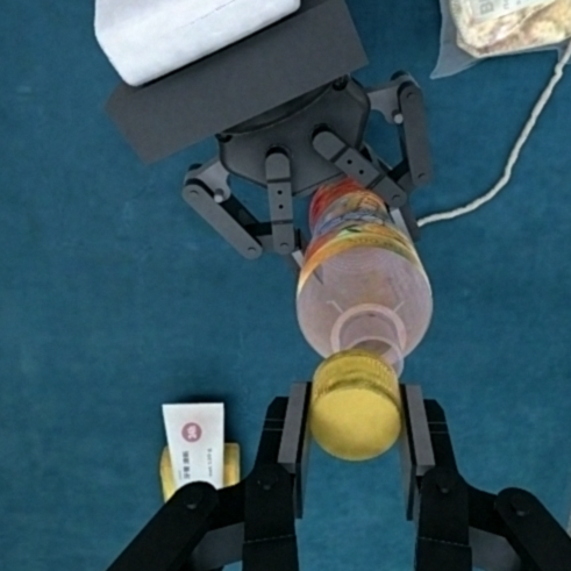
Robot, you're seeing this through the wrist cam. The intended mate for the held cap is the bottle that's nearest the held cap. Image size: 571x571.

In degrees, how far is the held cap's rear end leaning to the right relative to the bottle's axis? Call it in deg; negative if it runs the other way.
-1
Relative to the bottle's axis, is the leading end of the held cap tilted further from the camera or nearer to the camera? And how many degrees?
Further, 1°
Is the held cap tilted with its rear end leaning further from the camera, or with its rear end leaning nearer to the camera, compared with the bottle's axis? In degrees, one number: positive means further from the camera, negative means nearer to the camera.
-1
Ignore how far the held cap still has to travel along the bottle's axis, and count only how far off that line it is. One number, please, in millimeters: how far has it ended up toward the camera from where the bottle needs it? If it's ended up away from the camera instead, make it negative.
+4 mm
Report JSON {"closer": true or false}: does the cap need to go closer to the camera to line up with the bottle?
{"closer": false}
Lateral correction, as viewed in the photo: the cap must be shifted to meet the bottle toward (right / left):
Right
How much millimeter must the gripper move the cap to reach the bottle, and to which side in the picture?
7 mm to the right
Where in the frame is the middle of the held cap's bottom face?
(355,387)
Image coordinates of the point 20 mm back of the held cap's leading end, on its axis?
(355,423)
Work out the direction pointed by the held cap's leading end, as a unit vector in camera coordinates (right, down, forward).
[0.00, -0.29, 0.96]
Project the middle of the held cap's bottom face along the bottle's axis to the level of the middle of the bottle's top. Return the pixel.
(353,355)
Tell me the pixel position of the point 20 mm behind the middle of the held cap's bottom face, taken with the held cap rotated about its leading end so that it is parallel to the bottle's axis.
(357,424)
